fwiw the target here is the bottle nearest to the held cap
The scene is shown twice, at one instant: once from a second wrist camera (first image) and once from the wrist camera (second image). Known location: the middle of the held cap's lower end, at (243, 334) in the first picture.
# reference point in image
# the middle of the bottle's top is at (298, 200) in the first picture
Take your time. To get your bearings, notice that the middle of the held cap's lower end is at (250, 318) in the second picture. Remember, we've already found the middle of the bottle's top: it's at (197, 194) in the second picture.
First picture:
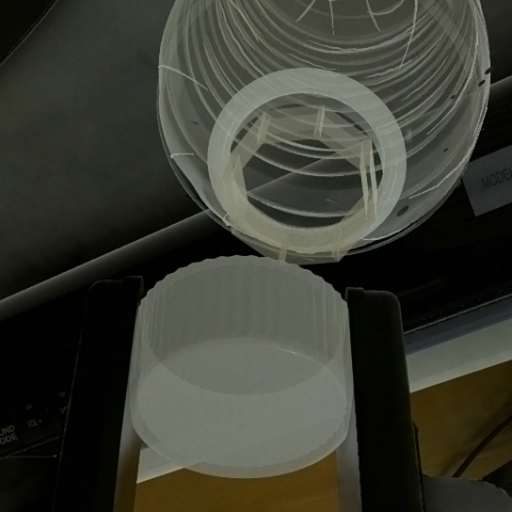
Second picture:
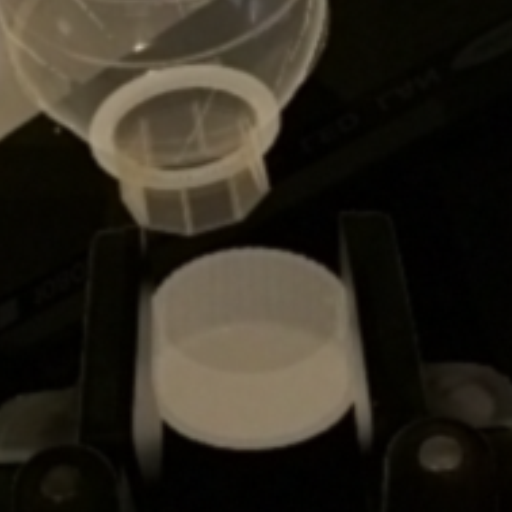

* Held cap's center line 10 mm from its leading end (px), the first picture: (242, 393)
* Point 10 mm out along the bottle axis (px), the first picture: (291, 232)
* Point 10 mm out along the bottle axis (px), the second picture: (206, 247)
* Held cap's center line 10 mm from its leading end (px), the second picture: (252, 373)
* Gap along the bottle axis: 27 mm
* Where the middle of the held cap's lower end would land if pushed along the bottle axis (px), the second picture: (221, 166)
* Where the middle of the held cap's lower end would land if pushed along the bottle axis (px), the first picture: (266, 236)

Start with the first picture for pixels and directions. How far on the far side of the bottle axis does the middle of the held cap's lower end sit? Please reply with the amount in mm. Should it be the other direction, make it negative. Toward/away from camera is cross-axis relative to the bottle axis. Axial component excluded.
7

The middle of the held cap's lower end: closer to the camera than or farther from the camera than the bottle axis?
Farther

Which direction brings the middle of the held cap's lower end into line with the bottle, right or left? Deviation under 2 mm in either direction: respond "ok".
Right

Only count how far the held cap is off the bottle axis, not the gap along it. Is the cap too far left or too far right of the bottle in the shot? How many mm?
Left, 4 mm

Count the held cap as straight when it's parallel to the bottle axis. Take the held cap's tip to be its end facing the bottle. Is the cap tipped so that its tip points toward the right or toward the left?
Its tip points toward the left.

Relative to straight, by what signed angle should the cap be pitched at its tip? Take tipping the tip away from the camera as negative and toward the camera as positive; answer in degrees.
-13°

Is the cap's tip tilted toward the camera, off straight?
Yes.

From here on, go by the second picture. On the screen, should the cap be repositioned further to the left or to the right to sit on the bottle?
It should be repositioned further to the left.

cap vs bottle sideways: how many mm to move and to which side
5 mm, left

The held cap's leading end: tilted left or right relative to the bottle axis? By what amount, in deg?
7° right

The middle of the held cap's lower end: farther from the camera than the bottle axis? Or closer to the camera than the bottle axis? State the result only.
Closer

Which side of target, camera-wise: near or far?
Near.
